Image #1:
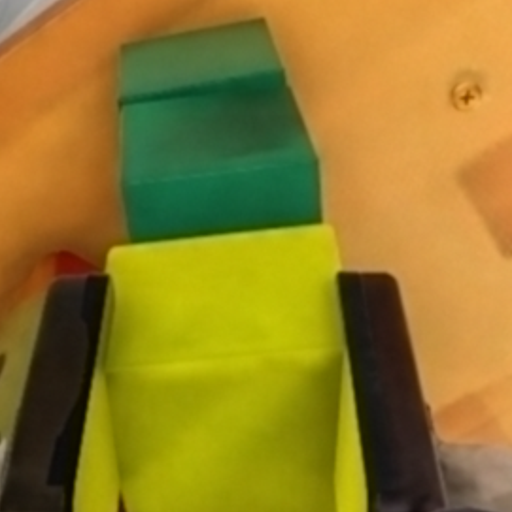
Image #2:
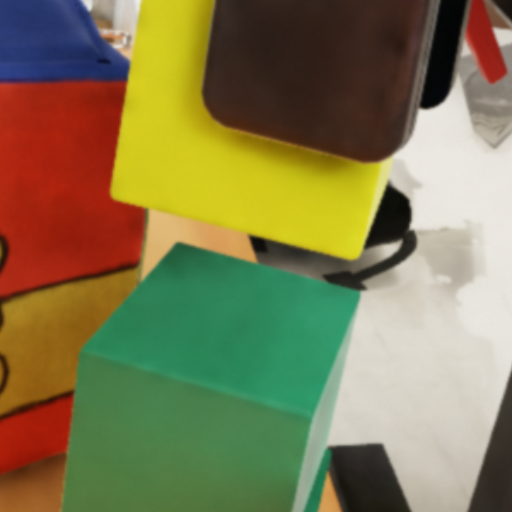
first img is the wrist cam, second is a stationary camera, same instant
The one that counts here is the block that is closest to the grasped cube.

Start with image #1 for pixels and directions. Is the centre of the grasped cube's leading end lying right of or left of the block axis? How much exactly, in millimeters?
Left, 0.8 mm
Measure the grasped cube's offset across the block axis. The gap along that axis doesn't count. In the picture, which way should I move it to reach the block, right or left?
right
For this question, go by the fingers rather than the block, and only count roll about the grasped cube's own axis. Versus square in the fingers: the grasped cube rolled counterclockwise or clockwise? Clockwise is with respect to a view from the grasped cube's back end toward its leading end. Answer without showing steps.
Counterclockwise
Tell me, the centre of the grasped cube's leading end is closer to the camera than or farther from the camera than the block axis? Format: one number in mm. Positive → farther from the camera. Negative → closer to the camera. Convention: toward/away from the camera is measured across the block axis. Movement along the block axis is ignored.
-0.5
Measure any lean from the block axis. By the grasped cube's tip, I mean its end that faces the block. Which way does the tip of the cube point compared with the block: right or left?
Right
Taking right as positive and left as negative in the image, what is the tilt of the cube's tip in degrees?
5°
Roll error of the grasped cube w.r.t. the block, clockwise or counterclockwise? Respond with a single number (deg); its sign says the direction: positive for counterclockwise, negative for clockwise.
2
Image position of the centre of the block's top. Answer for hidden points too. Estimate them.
(229, 256)
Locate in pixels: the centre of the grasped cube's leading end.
(234, 323)
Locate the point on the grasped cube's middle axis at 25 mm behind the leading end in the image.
(234, 450)
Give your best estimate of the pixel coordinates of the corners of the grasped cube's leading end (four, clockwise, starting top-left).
(108, 245), (334, 220), (348, 393), (148, 413)
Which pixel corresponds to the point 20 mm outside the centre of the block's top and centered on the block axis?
(242, 333)
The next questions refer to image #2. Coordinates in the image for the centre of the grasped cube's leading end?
(264, 192)
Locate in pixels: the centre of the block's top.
(235, 315)
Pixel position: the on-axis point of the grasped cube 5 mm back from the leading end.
(271, 155)
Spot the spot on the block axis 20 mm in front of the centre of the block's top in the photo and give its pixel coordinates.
(260, 180)
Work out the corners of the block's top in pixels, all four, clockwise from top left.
(176, 237), (363, 290), (313, 417), (75, 346)
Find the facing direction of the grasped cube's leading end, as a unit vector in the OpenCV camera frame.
[-0.23, 0.95, 0.21]
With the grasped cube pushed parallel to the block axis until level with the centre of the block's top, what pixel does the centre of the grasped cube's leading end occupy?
(241, 313)
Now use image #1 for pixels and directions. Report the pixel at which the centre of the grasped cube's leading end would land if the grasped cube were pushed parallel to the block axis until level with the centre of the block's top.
(223, 254)
